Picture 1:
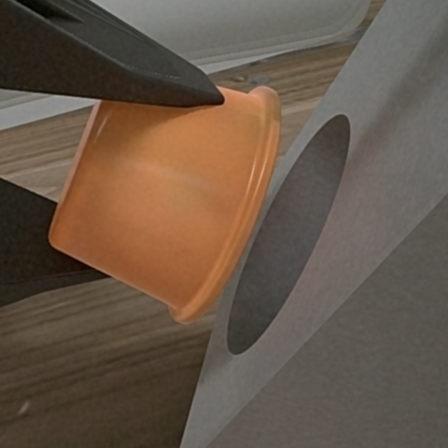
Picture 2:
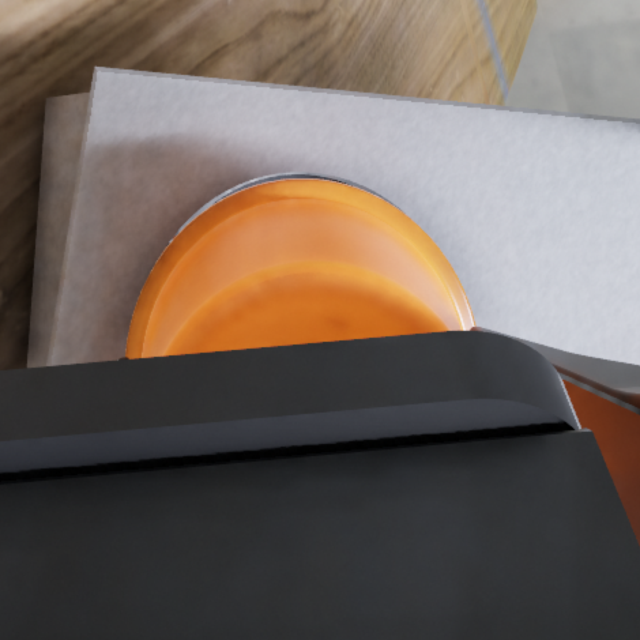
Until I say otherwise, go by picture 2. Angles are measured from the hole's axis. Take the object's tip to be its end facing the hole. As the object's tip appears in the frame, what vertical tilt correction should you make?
Tip tilted down
